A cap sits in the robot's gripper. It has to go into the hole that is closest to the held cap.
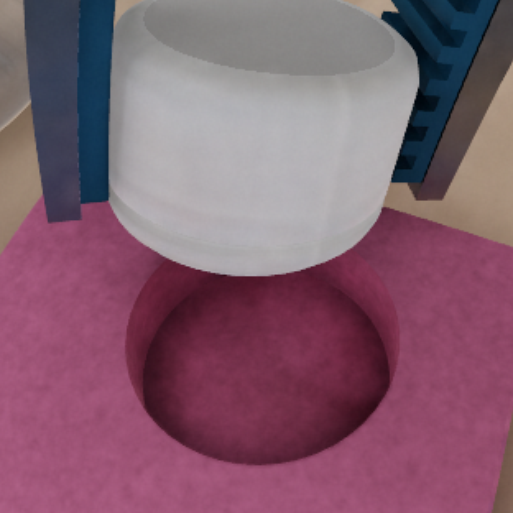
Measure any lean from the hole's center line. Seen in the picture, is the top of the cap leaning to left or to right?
right

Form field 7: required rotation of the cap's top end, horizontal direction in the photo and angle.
Left, 9°

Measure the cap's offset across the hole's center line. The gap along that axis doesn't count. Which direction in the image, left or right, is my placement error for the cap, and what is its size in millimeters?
Left, 1.1 mm

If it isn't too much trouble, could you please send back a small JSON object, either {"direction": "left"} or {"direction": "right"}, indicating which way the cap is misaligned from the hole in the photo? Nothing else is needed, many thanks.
{"direction": "left"}

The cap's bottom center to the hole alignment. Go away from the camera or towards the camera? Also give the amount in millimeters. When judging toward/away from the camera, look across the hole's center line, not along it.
Towards, 11.3 mm

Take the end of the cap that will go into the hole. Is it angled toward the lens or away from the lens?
Toward the lens

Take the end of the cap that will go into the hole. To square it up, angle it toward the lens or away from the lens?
Away from the lens

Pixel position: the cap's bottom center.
[242, 195]

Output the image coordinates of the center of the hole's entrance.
[261, 330]

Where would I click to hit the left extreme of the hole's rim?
[125, 346]

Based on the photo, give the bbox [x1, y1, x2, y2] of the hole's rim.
[125, 222, 399, 464]

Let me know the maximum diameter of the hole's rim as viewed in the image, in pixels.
275 px

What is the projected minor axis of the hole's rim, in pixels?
242 px

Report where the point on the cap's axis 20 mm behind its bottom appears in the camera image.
[268, 37]

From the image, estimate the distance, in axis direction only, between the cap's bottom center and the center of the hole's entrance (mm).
12.5 mm

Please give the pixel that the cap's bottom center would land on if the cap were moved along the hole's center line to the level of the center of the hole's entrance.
[246, 258]

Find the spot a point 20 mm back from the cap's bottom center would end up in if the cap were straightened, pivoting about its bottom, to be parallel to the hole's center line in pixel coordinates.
[238, 57]

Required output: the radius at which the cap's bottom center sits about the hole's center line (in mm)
11.4 mm
